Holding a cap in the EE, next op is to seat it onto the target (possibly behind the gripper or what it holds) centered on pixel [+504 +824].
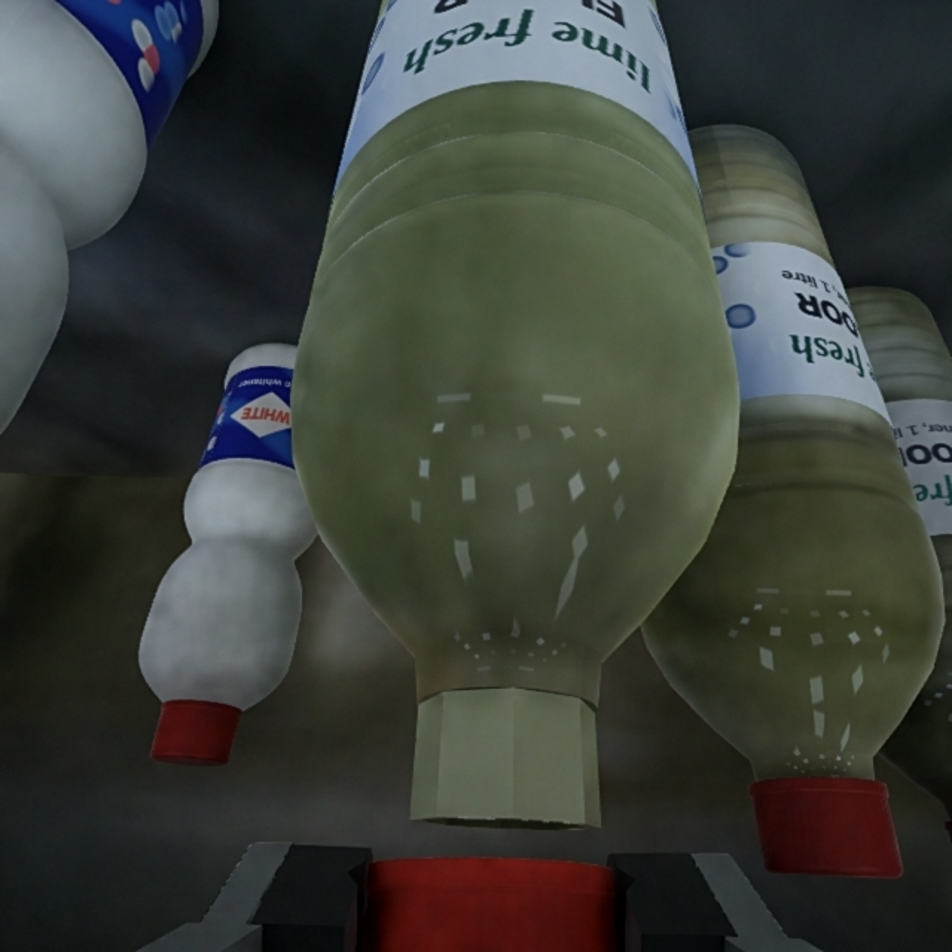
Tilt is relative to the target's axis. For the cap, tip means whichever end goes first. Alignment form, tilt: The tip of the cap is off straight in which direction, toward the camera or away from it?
The tip is off straight by 4° away from the camera.
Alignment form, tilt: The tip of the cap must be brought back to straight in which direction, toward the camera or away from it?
The tip must be brought back 4° toward the camera.
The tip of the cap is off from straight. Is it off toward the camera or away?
away
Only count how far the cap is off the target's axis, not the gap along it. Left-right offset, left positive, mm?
1.8 mm
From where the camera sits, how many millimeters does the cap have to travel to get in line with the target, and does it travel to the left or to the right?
1.8 mm, to the right
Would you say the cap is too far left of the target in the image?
Yes
